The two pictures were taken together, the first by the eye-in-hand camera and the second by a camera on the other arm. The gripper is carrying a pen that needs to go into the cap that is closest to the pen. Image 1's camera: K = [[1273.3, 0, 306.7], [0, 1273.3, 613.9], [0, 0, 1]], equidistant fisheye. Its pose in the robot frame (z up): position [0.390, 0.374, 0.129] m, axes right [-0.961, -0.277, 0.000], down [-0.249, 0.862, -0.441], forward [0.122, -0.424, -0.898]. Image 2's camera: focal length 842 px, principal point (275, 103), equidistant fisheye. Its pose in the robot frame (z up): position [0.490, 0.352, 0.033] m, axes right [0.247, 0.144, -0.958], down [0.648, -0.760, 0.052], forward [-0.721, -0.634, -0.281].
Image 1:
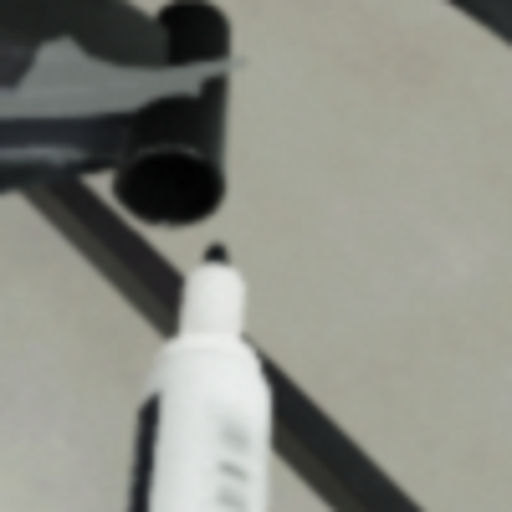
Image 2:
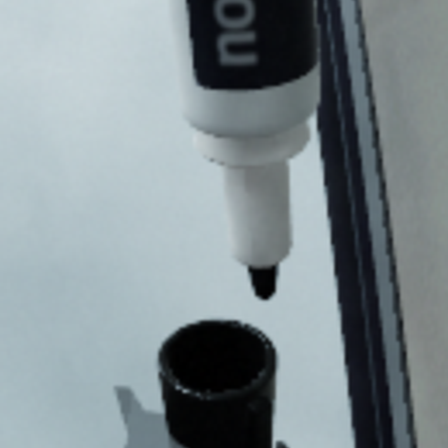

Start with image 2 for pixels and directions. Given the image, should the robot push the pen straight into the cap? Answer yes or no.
No. Tilt the pen's back end 4° right, pivoting on its leading end. Move the pen 5.9 mm left and 7.5 mm to the near side. Then slide it straight in.
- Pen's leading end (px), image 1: (217, 245)
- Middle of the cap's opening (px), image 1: (169, 189)
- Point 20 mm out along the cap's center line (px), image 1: (155, 302)
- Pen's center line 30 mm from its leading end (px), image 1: (203, 415)
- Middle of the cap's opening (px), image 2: (217, 356)
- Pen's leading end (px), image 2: (265, 298)
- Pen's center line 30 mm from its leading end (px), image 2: (248, 77)
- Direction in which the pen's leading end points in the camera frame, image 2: [0.05, 0.89, 0.45]
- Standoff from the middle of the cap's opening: 2.8 mm
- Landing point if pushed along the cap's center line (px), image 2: (265, 315)
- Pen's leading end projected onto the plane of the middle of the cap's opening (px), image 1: (218, 231)
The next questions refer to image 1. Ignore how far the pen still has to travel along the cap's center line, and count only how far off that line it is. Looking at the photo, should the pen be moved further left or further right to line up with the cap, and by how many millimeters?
Further left, 6.8 mm
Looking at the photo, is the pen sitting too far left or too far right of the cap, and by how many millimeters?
Too far right, 6.8 mm
